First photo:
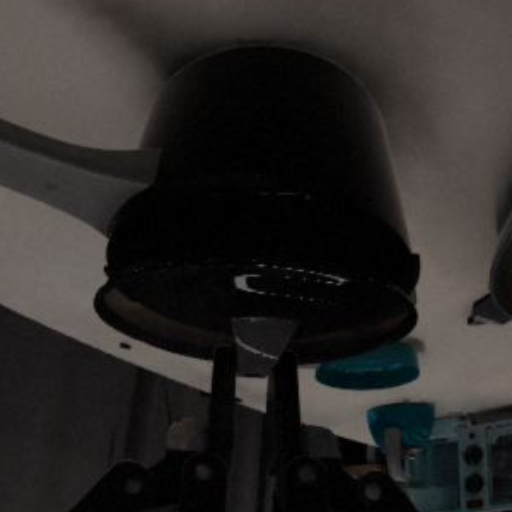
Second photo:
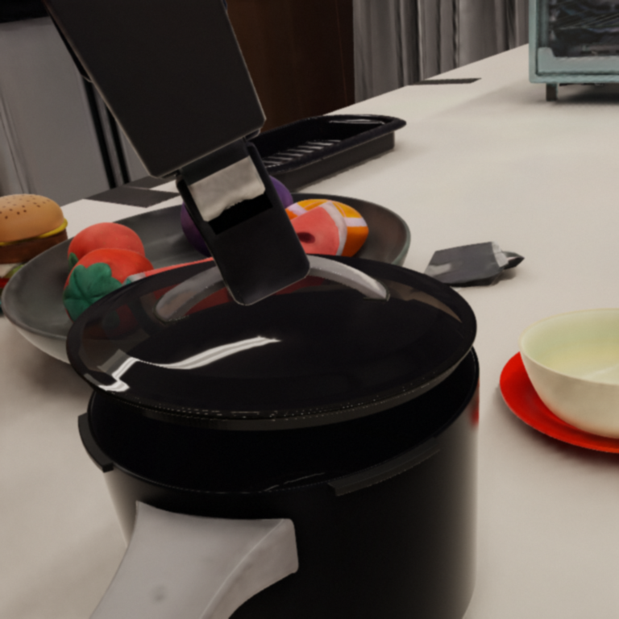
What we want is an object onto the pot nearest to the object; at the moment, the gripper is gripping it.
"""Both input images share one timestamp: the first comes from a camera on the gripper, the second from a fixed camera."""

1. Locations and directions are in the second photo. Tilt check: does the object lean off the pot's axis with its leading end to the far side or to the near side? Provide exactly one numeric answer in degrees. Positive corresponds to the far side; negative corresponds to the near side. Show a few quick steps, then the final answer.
If it were straight, the object would be seen about 65° from end-on
It's seen about 66° from end-on
Its back end leans 66 - 65 = 1° to the far side, so its leading end points to the near side
Final answer: -1

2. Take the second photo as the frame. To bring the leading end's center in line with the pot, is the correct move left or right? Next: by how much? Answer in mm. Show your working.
Leading end at [274, 330], pot at [281, 368]
Gap along the axis ≈ 12.8 mm
Pushed straight on, it lands at [280, 369]
Its miss has a component of 1.1 px left
Scale that way ≈ 3.42 px/mm
Offset = 1.1 / 3.42 = 0.3 mm
Final answer: Right, 0.3 mm
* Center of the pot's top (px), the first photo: [258, 285]
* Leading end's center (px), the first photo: [255, 316]
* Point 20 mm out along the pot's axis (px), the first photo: [255, 336]
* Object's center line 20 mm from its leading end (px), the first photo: [252, 371]
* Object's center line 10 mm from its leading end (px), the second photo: [272, 298]
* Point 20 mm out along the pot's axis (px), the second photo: [271, 306]
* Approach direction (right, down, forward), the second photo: [0.12, 0.91, 0.41]
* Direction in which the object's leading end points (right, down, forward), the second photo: [0.03, 0.93, 0.38]
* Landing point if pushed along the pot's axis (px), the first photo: [257, 284]

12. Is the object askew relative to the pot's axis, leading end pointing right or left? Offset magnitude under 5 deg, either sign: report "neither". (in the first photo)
neither

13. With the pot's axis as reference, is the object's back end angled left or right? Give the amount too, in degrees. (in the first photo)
0 deg
